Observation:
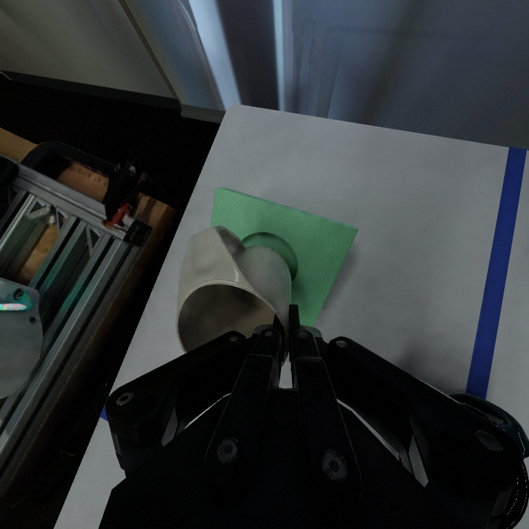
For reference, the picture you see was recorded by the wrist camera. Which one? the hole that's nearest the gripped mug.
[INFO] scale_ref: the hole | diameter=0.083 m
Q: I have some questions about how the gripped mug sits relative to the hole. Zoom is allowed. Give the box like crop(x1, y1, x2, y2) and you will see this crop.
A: crop(130, 200, 310, 380)
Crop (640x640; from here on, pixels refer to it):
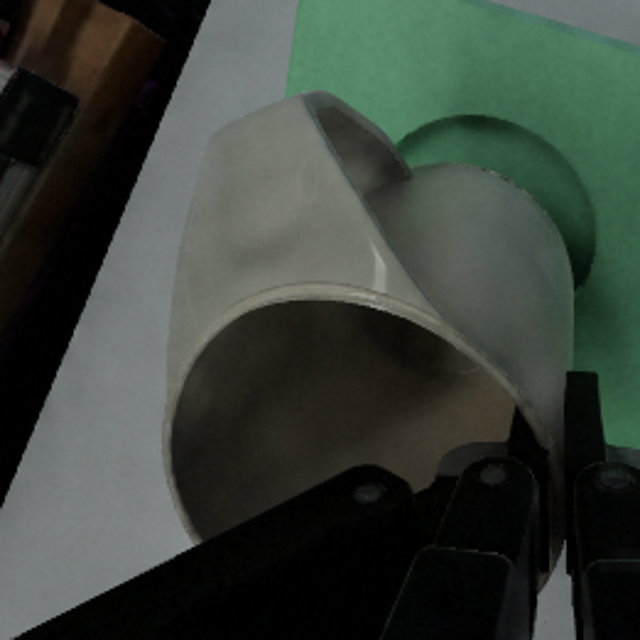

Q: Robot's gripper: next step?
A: Tilt the gripped mug's tail end 6.0 deg left, pivoting on its leading end. Move the gripped mug 2 mm right and 7 mm up in the image. Then guide it straight in.

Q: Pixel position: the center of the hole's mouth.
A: [476, 232]

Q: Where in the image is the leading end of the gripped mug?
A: [452, 274]

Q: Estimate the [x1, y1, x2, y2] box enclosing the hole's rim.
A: [367, 115, 596, 337]

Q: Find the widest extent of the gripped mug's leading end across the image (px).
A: 232 px

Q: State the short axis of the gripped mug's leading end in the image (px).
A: 208 px

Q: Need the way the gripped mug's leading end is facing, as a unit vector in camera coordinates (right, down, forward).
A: [0.15, -0.33, 0.93]

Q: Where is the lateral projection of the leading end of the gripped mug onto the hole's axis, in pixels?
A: [459, 254]

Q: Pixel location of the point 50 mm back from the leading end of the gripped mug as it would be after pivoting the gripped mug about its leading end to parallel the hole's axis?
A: [396, 349]

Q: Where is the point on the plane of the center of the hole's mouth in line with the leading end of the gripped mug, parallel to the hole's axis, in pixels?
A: [470, 251]
